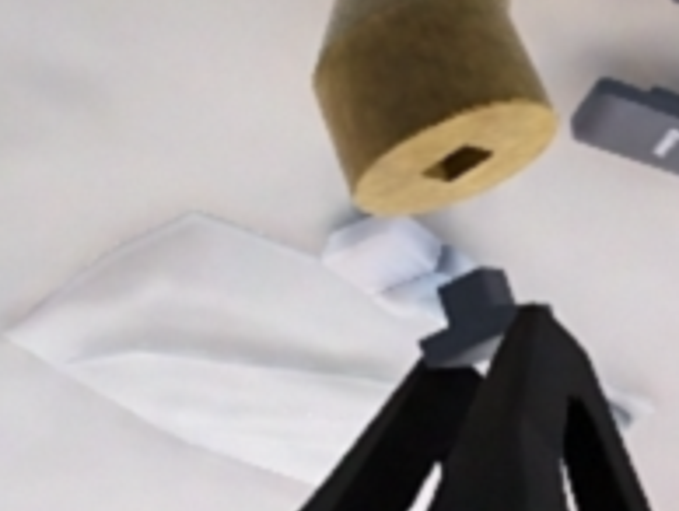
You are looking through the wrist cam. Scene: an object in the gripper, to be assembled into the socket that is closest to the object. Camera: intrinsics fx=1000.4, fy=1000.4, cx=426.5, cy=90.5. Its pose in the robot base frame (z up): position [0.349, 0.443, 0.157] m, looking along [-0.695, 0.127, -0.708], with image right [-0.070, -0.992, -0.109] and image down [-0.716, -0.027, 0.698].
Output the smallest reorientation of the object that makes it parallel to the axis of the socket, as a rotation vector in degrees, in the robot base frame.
[2, 3, 2]
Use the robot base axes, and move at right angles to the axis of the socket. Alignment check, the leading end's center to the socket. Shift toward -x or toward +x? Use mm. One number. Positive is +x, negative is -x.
+7.2
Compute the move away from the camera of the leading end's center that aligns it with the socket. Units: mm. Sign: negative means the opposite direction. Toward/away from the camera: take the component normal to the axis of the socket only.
-6.7
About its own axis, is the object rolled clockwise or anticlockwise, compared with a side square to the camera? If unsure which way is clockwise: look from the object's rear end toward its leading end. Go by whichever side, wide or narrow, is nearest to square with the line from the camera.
Anticlockwise
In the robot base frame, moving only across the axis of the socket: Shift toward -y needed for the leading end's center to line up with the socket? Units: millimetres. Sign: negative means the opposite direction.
+4.2
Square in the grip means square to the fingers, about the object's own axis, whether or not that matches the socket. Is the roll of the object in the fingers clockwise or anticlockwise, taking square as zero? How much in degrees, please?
Hard to tell from this view: somewhere between 10.0° clockwise and 20.0° anticlockwise. I'd look again from closer, or from another side.
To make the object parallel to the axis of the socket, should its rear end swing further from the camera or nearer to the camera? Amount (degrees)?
Nearer, 3.4°
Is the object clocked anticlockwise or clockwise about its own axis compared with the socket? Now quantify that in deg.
Unclear from this view: probably between 26.0° clockwise and 4.0° anticlockwise. A closer look or another angle would help.
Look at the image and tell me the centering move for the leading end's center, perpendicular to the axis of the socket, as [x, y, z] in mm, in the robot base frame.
[7.2, -4.2, 0.6]
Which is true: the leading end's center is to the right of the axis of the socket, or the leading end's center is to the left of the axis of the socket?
Left
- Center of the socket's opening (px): (457, 164)
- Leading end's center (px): (470, 278)
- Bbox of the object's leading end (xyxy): [433, 266, 505, 289]
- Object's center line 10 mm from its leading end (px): (491, 340)
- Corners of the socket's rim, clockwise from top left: (417, 175), (465, 143), (496, 153), (450, 182)
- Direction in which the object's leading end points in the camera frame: [-0.31, -0.87, 0.38]
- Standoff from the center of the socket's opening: 15.9 mm
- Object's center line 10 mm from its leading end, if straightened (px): (494, 338)
